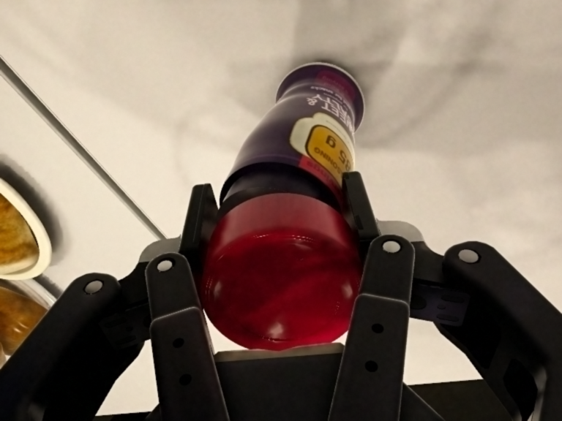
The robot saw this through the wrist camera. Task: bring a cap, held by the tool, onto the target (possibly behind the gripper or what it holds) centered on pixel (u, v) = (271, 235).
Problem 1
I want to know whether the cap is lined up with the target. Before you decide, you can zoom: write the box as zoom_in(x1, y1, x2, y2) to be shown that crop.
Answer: zoom_in(130, 130, 390, 390)
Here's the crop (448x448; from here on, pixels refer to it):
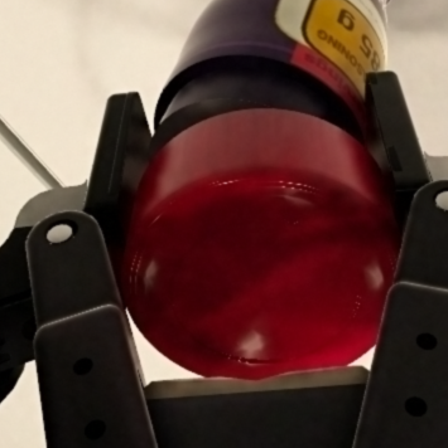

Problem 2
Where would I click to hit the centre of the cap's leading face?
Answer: x=263, y=220

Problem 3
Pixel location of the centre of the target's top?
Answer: x=243, y=181

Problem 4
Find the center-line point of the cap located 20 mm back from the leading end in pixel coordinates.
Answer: x=264, y=289

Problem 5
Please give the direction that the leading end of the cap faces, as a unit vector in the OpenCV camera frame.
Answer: [-0.01, -0.50, 0.86]

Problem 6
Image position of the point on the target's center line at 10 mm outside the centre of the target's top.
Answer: x=231, y=214

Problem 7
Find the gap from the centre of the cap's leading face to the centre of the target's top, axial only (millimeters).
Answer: 10 mm

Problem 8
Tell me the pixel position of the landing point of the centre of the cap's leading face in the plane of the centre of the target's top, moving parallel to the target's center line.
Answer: x=273, y=187

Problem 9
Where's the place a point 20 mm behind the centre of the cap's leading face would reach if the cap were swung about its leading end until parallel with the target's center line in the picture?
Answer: x=237, y=300

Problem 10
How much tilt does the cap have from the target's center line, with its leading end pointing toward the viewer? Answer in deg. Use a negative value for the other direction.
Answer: -13

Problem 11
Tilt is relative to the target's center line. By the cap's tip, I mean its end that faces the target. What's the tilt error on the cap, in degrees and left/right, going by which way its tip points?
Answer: 11° left

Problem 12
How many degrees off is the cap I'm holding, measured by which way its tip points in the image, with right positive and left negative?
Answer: -11°

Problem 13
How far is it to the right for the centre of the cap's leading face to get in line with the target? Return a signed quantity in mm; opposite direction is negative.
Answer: -6
